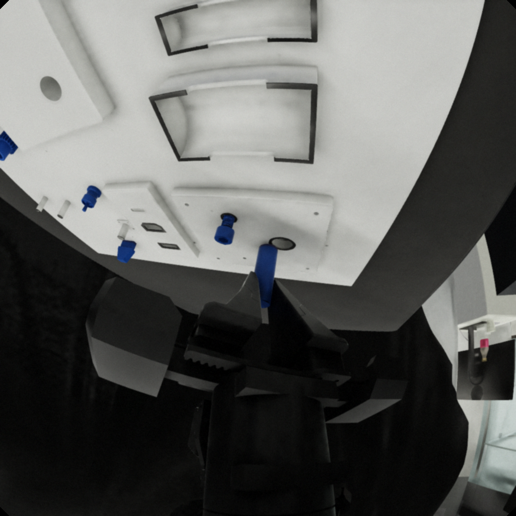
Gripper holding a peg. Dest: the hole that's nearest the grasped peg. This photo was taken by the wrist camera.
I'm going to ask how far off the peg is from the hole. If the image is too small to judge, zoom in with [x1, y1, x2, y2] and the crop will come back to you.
[230, 220, 330, 320]
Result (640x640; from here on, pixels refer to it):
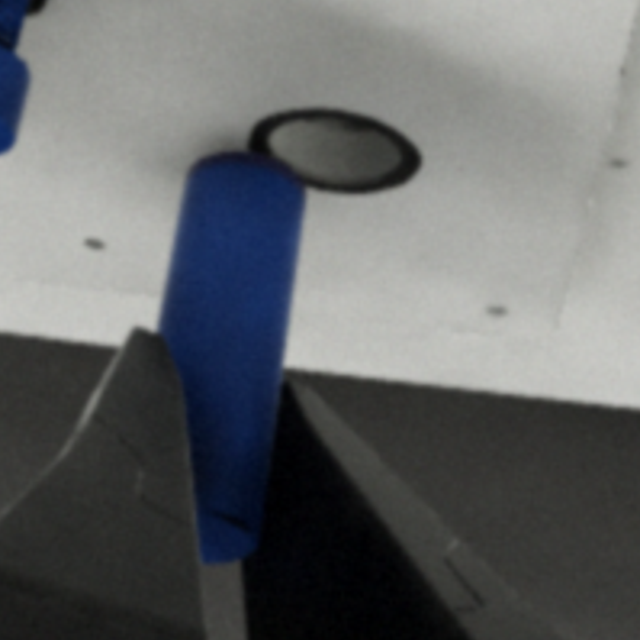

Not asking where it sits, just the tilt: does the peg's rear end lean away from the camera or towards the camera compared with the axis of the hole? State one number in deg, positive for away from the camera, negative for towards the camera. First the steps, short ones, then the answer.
Leading end at (246, 186)
30 mm back along its center line: (212, 387)
If it were straight, that would be at (207, 402)
The difference has a component of 12.9 px towards the camera
At about 2.63 px/mm, that's 12.9 / 2.63 = 4.9 mm
Its rear end leans asin(4.9 / 30) = 9° that way, so its leading end points away from the camera
Answer: -9

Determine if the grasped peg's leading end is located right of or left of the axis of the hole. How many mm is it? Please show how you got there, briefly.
Leading end at (246, 186), hole at (334, 152)
Gap along the axis ≈ 2.3 mm
Pushed straight in, it lands at (248, 170)
Its miss has a component of 81.6 px left
Scale that way ≈ 7.76 px/mm
Offset = 81.6 / 7.76 = 10.5 mm
Answer: left, 10.5 mm

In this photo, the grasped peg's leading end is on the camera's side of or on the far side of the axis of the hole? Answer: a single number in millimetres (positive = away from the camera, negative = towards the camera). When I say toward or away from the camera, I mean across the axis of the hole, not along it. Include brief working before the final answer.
Leading end at (246, 186), hole at (334, 152)
Gap along the axis ≈ 2.3 mm
Pushed straight in, it lands at (248, 170)
Its miss has a component of 31.4 px away from the camera
Scale that way ≈ 3.59 px/mm
Offset = 31.4 / 3.59 = 8.7 mm
Answer: 8.7
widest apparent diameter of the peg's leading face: 123 px
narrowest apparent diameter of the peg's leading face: 72 px
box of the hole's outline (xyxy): [267, 119, 401, 184]
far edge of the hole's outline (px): (327, 183)
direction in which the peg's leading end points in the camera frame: [0.16, -0.82, 0.55]
